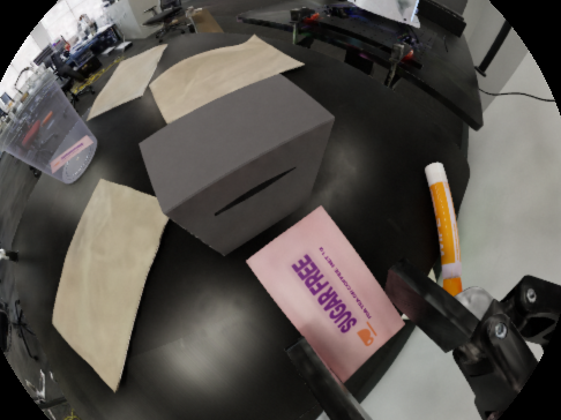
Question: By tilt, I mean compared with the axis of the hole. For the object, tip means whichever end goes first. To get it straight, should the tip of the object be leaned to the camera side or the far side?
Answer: Lean it 6° to the far side.
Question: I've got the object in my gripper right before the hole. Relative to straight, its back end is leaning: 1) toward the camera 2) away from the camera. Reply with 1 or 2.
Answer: 2
